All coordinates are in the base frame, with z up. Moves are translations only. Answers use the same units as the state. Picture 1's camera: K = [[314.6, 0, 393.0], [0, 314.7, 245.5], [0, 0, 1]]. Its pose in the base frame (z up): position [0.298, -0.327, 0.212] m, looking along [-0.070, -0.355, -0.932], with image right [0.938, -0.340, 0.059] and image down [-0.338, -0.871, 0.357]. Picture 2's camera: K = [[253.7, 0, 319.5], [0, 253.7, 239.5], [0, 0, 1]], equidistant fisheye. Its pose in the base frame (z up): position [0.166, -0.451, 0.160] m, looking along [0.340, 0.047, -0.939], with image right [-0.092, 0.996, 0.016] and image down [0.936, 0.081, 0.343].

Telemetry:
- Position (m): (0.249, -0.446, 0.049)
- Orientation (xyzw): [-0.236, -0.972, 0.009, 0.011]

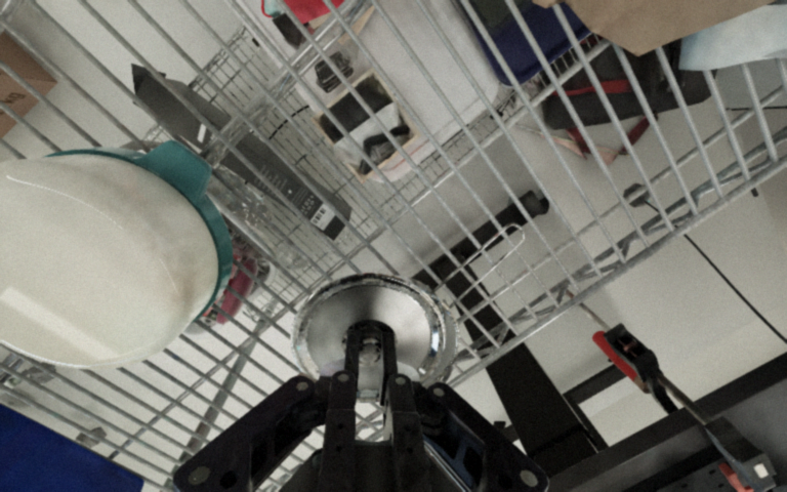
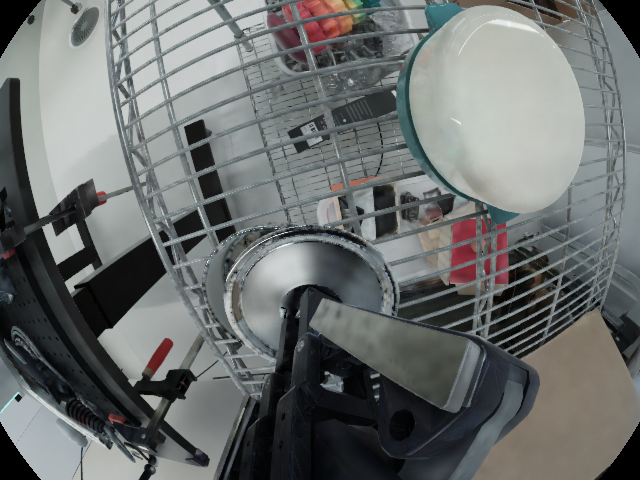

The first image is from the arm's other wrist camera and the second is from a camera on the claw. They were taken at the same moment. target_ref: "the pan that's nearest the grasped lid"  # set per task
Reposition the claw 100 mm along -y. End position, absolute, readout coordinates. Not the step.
(0.249, -0.546, 0.049)

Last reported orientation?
[-0.236, -0.972, 0.009, 0.011]

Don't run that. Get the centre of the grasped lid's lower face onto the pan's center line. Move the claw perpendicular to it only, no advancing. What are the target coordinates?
(0.258, -0.469, 0.049)
